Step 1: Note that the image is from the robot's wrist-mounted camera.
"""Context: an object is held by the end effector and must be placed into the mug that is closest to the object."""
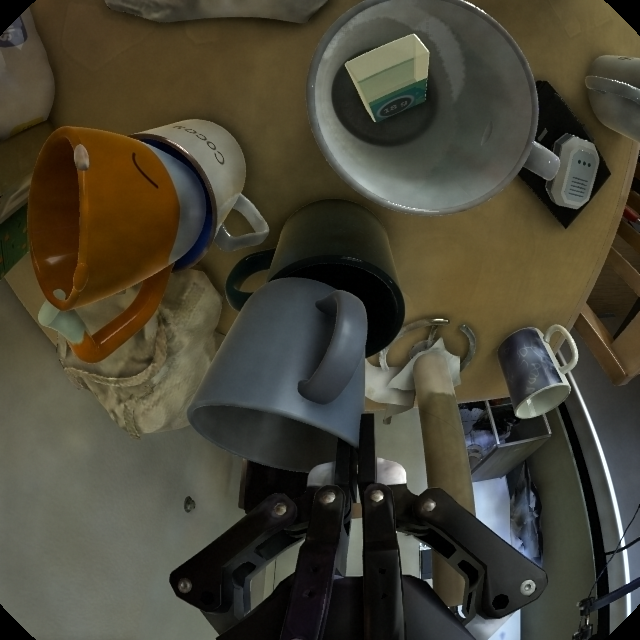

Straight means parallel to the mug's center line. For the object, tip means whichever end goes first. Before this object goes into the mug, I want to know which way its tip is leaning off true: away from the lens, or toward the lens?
Toward the lens
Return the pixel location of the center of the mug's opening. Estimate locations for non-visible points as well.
(332, 320)
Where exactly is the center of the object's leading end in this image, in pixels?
(304, 323)
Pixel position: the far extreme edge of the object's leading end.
(303, 358)
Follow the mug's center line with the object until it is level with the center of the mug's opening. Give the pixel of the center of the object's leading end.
(304, 318)
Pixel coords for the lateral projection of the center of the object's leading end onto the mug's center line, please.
(331, 325)
